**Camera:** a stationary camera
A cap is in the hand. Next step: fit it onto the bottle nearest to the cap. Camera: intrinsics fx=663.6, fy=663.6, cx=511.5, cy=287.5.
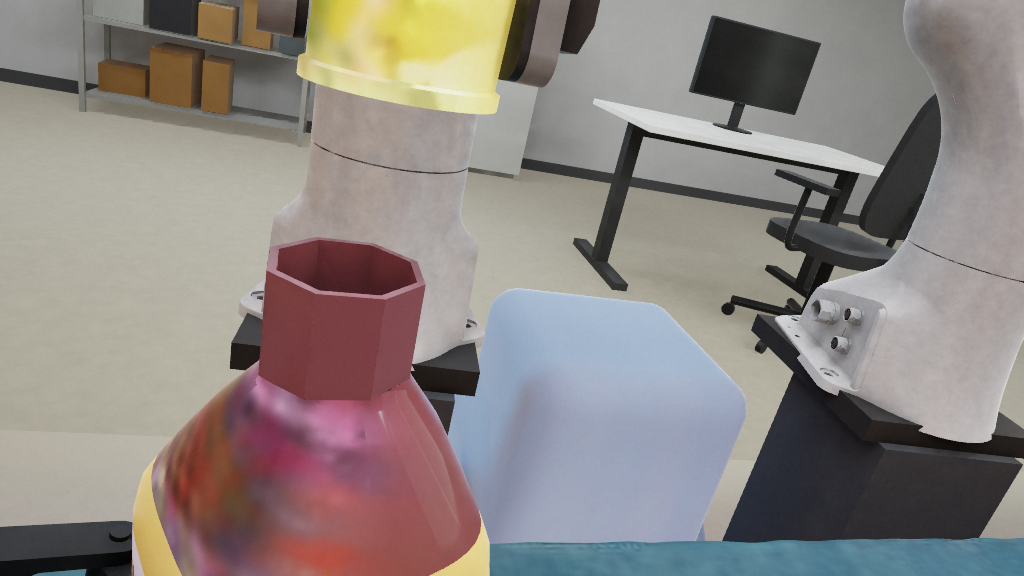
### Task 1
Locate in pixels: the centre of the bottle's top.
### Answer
(347, 264)

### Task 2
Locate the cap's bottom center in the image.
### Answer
(399, 94)

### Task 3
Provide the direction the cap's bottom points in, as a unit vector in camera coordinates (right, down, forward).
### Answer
[-0.22, 0.91, 0.35]

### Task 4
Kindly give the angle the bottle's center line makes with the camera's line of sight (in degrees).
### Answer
68°

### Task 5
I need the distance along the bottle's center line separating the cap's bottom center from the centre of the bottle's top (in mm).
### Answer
29.1 mm

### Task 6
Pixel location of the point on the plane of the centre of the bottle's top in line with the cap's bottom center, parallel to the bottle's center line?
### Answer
(375, 253)

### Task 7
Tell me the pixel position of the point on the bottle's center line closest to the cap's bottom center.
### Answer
(369, 94)

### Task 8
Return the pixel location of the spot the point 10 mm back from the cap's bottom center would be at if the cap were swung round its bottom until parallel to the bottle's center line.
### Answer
(408, 32)

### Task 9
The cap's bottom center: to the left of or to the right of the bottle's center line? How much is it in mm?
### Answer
Right, 4.7 mm

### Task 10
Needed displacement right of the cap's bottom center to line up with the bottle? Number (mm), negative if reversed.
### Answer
-4.7

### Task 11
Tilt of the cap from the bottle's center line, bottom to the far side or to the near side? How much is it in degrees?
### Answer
Near side, 1°

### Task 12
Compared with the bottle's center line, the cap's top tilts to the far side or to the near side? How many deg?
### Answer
Far side, 1°

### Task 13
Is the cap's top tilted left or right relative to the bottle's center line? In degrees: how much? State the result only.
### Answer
0°

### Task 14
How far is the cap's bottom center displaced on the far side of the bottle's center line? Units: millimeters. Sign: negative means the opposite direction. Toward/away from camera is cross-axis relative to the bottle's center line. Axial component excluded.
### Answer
7.4
